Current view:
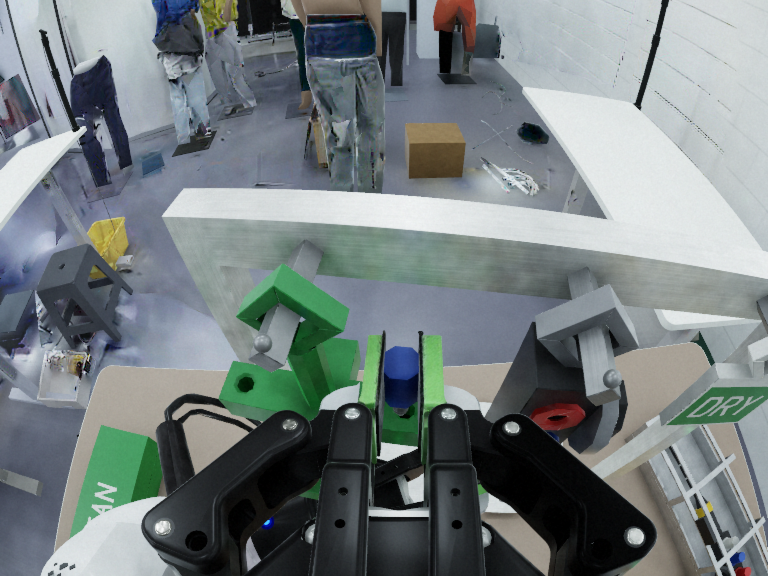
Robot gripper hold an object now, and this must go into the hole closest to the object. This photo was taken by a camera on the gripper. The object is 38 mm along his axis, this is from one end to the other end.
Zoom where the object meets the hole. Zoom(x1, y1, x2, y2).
zoom(340, 360, 440, 460)
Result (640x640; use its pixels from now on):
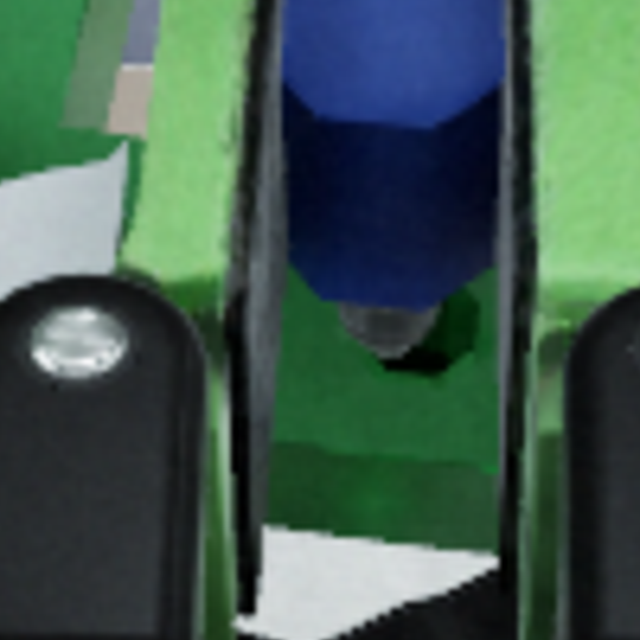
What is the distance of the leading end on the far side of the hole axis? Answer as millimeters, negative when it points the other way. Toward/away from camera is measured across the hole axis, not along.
-6.7
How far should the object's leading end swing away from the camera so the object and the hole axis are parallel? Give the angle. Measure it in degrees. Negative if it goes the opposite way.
7
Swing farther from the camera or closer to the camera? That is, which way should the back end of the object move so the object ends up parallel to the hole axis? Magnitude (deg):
Closer, 7 degrees
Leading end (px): (388, 335)
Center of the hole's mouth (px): (419, 312)
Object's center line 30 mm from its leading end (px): (390, 91)
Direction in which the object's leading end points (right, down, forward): [0.03, 0.74, 0.67]
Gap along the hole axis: 11.2 mm
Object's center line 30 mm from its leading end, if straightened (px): (393, 142)
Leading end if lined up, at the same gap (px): (422, 251)
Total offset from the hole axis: 7.1 mm
